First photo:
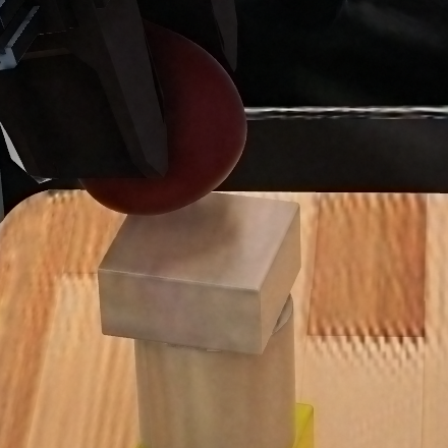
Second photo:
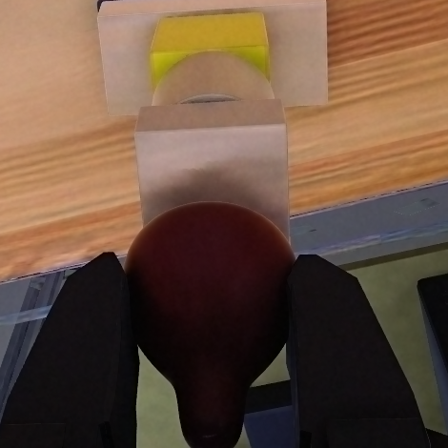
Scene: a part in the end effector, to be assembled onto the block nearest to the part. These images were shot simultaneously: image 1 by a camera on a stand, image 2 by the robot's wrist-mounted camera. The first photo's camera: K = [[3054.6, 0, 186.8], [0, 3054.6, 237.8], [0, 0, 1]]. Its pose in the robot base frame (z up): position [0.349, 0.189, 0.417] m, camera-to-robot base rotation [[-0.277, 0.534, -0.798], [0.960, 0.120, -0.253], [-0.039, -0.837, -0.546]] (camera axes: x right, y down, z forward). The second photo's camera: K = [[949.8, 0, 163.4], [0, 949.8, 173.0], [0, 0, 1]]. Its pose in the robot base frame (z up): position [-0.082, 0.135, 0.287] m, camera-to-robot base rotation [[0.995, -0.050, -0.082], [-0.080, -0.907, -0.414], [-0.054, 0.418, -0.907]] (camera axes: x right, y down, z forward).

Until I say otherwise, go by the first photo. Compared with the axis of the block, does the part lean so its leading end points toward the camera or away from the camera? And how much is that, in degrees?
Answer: 8° toward

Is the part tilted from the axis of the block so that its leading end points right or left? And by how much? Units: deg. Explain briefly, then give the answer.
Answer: Leading end at (181, 183)
10 mm back along its center line: (158, 136)
If it were straight, that would be at (179, 135)
The difference has a component of 21.0 px left
At about 5.68 px/mm, that's 21.0 / 5.68 = 3.7 mm
Its back end leans asin(3.7 / 10) = 22° that way, so its leading end points right
So: 22° right

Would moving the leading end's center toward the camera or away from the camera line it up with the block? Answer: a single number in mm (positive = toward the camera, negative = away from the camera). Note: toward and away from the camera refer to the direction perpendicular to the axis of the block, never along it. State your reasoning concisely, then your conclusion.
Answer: The first photo: leading end at (181, 183), block at (200, 233)
The second photo: leading end at (209, 236), block at (214, 198)
Let g be the gap along the axis, d the offset away from the first photo's camera, and s the offset to the right in the first photo
s ≈ -2.9 mm
In the first photo it looks 9.1 mm out along the axis: 0.84 g + 0.55 d = 9.1
In the second photo it looks -0.7 mm across the axis (right is positive): -0.93 d - 0.37 s = -0.7
Solving: g = 9.6 mm, d = 1.9 mm
So: +1.9
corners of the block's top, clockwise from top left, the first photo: (143, 181), (301, 200), (259, 289), (95, 268)
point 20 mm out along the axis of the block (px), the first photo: (195, 138)
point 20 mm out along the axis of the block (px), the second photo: (213, 248)
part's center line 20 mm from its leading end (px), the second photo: (210, 326)
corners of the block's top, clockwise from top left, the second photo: (131, 131), (288, 123), (291, 261), (145, 267)
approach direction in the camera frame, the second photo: [0.05, -0.42, 0.91]
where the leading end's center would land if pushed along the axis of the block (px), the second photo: (210, 213)
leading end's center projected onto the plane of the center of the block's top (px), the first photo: (183, 228)

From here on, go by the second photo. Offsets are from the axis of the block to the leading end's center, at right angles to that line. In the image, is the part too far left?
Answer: Yes

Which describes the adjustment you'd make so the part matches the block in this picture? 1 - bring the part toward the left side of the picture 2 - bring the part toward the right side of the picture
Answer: 2
